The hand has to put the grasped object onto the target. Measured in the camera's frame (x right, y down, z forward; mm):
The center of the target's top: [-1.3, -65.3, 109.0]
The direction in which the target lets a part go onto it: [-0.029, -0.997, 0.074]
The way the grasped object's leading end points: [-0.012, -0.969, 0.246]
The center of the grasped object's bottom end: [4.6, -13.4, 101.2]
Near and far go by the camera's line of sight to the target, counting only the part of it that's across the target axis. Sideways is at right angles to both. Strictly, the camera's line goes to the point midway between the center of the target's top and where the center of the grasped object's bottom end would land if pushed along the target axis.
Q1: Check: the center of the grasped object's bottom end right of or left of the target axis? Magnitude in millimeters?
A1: right, 5 mm

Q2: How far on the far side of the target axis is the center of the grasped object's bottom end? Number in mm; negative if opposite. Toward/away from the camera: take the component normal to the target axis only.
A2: -4

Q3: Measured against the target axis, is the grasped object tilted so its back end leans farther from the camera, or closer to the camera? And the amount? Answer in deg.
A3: closer, 10.1°

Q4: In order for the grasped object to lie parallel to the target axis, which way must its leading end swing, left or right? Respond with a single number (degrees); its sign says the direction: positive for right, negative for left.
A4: -0.6
